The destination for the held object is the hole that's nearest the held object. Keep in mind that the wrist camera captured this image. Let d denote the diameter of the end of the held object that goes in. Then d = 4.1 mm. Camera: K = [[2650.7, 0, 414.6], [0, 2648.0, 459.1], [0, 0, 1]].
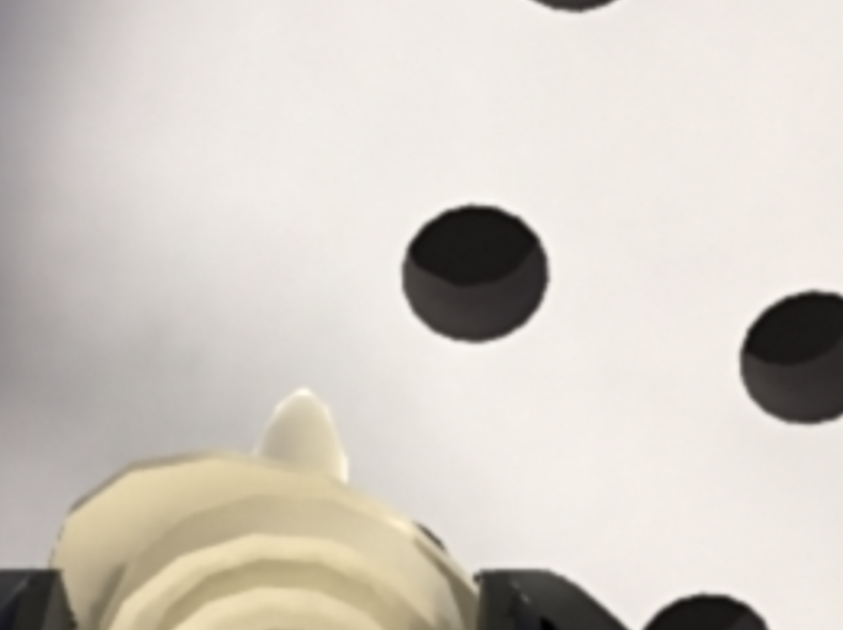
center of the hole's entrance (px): (475, 274)
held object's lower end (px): (304, 387)
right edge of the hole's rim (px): (550, 272)
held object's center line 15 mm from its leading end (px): (296, 494)
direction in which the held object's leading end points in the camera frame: [-0.01, -0.40, 0.92]
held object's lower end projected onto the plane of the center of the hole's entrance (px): (314, 203)
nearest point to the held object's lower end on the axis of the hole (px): (496, 468)

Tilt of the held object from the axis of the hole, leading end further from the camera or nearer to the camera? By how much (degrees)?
1 deg further

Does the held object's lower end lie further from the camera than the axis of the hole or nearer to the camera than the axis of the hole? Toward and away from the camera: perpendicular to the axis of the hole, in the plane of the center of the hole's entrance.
nearer

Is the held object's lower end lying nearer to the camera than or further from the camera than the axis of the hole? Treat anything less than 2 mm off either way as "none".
nearer

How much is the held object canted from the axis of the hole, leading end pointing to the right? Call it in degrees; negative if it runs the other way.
0
